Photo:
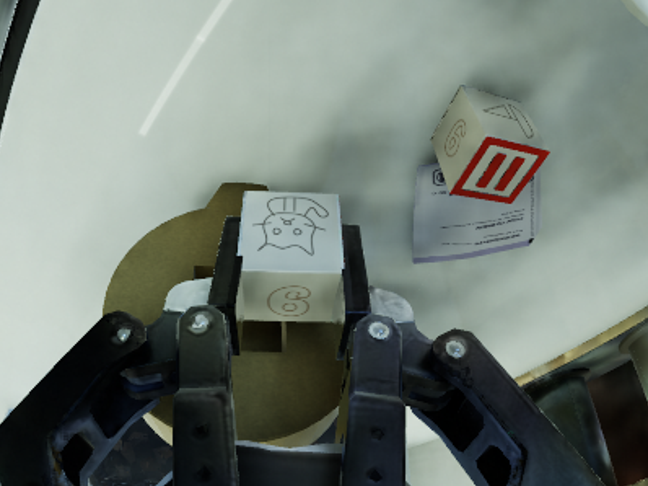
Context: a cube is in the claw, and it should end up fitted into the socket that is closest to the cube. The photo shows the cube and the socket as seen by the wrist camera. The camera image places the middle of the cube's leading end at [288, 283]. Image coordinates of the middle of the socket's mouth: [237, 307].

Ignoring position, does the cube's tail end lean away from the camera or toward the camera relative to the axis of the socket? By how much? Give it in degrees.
Toward, 1°
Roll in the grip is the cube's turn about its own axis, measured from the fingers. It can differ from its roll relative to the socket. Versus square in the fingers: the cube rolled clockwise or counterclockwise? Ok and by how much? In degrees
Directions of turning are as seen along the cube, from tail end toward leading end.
Counterclockwise, 1°
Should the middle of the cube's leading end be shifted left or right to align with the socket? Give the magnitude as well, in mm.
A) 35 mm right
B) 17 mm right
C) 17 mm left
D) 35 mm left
C
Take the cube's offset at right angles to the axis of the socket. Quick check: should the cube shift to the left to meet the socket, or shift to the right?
It should shift to the left.
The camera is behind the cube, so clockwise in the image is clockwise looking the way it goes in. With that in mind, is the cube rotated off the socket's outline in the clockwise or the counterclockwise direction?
It's rotated off in the clockwise direction.
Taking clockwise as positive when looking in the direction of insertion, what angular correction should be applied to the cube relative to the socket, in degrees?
-2°
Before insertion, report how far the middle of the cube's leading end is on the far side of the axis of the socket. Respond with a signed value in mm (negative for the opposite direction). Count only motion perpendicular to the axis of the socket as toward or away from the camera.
5
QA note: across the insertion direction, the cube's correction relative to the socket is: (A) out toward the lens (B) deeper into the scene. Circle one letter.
A
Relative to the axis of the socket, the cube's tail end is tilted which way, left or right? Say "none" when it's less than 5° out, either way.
none
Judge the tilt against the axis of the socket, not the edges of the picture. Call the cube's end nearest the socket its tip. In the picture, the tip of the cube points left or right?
right
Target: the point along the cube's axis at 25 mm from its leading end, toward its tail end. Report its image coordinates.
[290, 238]
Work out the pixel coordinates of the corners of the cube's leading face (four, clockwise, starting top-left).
[247, 246], [330, 248], [333, 322], [241, 320]
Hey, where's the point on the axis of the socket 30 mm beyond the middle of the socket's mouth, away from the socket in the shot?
[237, 258]
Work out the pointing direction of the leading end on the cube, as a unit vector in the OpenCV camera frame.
[-0.10, 0.69, 0.72]
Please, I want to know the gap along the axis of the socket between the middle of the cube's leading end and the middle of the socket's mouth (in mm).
11 mm
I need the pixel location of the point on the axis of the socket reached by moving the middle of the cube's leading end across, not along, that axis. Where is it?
[237, 291]
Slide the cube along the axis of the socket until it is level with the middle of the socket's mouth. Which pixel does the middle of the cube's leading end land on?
[285, 298]
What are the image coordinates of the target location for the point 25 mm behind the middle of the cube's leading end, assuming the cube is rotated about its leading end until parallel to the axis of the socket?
[295, 238]
